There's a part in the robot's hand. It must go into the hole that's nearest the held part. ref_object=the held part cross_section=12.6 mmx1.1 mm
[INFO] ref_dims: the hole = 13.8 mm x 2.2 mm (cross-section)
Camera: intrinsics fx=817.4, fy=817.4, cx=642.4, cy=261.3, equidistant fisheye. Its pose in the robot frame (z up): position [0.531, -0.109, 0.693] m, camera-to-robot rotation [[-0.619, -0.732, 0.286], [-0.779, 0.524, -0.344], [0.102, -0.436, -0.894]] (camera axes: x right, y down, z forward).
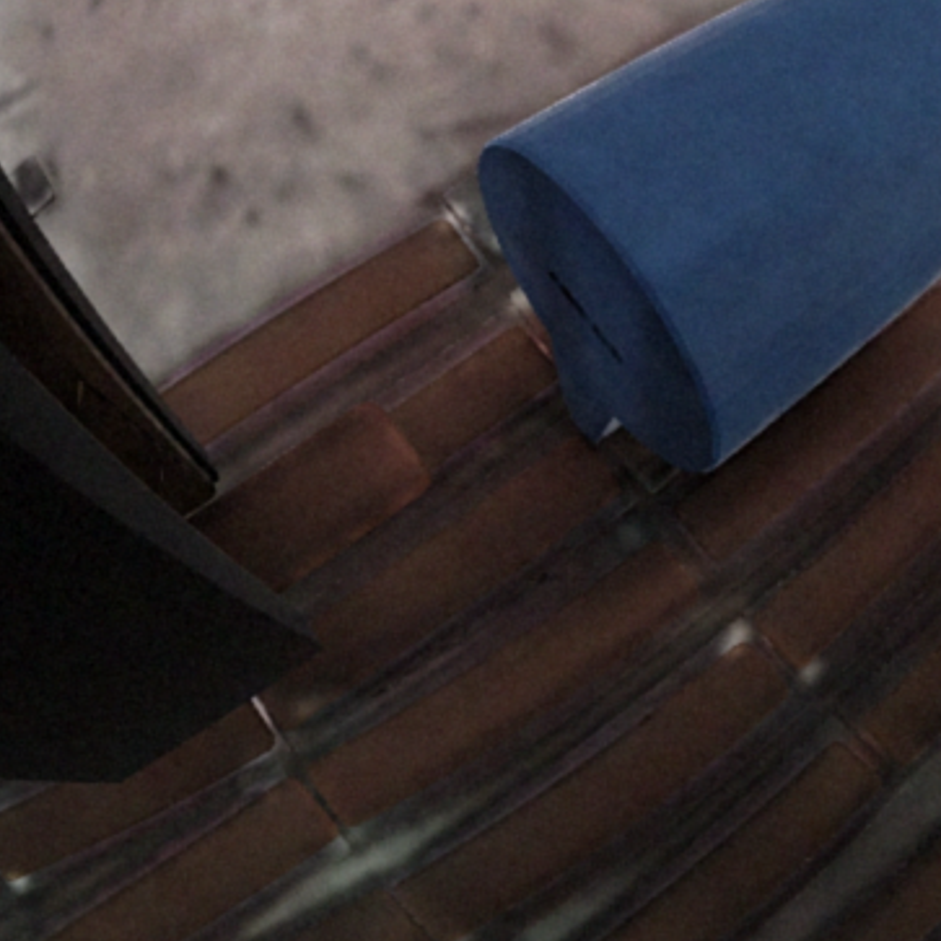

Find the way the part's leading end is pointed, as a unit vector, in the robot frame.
[0.03, -0.99, -0.11]
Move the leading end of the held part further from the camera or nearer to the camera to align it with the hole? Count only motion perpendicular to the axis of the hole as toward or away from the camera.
Further
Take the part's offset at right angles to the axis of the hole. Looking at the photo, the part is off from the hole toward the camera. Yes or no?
Yes
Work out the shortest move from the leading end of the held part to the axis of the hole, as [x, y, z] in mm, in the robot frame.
[0.3, 0.0, -2.0]
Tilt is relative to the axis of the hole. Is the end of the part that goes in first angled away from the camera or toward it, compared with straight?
away
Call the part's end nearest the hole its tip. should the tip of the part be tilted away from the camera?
no
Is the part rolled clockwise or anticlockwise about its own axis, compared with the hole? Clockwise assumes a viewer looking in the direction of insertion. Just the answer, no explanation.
Anticlockwise
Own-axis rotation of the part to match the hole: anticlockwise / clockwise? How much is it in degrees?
12 degrees clockwise
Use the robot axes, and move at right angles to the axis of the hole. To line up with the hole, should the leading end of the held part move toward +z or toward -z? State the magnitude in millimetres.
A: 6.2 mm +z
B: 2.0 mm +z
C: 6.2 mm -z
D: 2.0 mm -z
D
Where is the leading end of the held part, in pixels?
[404, 434]
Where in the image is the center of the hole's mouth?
[584, 316]
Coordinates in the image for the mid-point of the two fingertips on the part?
[152, 609]
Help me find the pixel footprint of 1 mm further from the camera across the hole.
2.4
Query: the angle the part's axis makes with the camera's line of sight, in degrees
84
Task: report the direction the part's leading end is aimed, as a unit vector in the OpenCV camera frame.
[0.75, -0.49, 0.45]
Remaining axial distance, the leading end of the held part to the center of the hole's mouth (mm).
22.8 mm
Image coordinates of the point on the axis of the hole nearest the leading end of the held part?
[406, 437]
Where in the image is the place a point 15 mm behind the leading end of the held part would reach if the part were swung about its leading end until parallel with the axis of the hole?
[282, 517]
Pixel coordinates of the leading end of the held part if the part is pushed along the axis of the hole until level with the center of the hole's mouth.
[587, 311]
